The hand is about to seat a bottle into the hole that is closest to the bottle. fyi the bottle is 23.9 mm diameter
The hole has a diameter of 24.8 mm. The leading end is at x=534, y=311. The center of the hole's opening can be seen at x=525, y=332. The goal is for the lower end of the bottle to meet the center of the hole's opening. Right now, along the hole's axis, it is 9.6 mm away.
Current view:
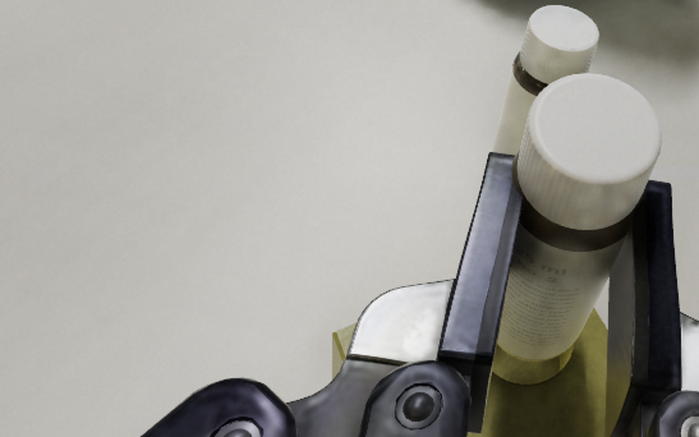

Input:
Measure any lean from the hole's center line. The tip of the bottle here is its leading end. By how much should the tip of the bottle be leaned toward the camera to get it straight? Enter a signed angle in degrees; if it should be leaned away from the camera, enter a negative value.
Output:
8°
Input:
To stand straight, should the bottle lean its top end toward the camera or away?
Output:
away
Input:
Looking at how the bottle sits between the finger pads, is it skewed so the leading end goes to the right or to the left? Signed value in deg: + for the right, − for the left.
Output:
-1
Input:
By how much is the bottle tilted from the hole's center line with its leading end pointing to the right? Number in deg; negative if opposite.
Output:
+1
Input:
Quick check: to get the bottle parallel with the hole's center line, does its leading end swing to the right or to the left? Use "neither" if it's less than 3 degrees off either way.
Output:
neither
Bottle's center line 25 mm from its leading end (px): x=549, y=268
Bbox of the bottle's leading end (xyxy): [485, 265, 582, 363]
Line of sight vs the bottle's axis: 21 degrees
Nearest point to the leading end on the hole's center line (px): x=533, y=313
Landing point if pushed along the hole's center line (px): x=527, y=330
